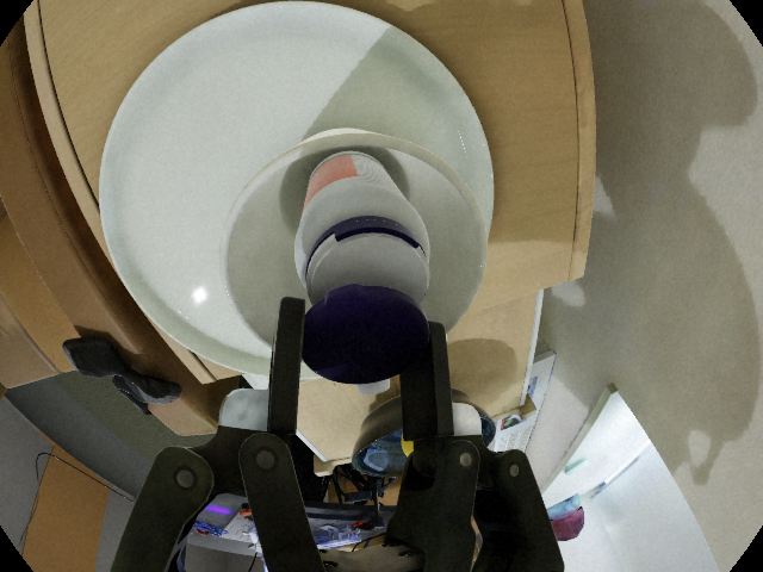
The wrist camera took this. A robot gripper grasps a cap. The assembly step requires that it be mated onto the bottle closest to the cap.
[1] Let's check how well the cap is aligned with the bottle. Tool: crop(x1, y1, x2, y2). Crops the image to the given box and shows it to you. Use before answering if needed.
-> crop(230, 170, 470, 410)
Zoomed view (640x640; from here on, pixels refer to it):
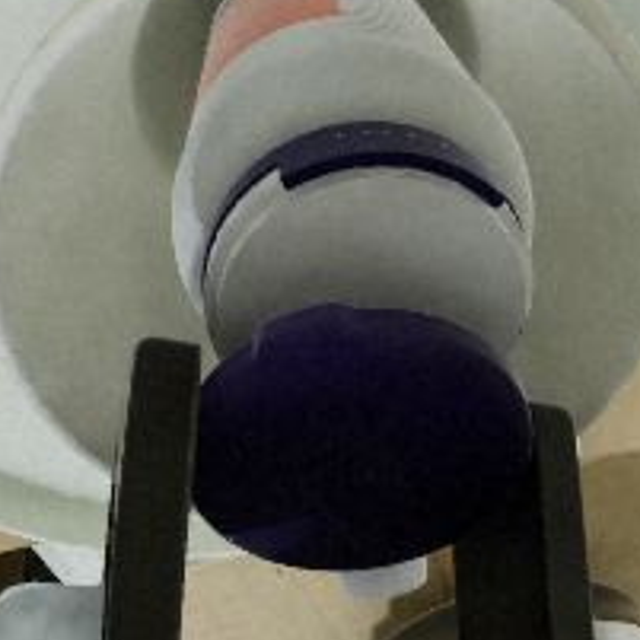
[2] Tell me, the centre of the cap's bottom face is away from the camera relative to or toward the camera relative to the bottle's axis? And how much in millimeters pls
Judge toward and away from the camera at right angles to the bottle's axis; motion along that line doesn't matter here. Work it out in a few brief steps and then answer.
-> Leading end at (355, 439), bottle at (375, 320)
Gap along the axis ≈ 7.9 mm
Pushed straight on, it lands at (348, 394)
Its miss has a component of 68.2 px away from the camera
Scale that way ≈ 6.9 px/mm
Offset = 68.2 / 6.9 = 9.9 mm
So: 9.9 mm away
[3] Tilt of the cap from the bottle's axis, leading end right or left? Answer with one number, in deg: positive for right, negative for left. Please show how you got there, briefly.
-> Leading end at (355, 439)
10 mm back along its center line: (366, 509)
If it were straight, that would be at (365, 505)
The difference has a component of 0.4 px right
At about 9.78 px/mm, that's 0.4 / 9.78 = 0.0 mm
Its rear end leans asin(0.0 / 10) = 0° that way
So: 0
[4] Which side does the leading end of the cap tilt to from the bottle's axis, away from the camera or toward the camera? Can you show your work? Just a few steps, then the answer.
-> If it were straight, the cap would be seen about 43° from end-on
It's seen about 47° from end-on
Its rear end leans 47 - 43 = 4° away from the camera, so its leading end points toward the camera
So: Toward
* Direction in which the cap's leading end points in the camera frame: [-0.16, -0.61, 0.78]
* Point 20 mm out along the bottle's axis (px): (401, 443)
